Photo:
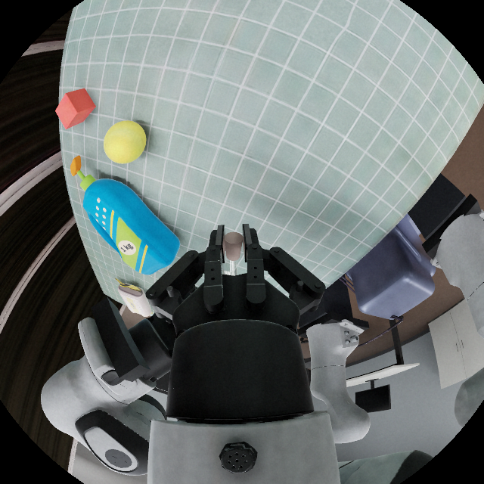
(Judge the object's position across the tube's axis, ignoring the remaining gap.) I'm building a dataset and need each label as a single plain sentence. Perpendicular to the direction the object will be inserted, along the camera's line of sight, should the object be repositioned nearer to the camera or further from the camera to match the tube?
It should be repositioned further from the camera.
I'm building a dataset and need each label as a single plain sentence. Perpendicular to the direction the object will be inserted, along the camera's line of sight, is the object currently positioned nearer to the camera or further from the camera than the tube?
It is positioned nearer to the camera.
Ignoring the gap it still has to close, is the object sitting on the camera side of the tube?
Yes
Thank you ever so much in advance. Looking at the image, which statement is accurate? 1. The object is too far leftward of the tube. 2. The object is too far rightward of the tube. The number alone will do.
2
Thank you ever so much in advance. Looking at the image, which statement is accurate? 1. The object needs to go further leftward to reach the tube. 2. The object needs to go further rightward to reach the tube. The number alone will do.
1
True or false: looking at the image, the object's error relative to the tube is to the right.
True
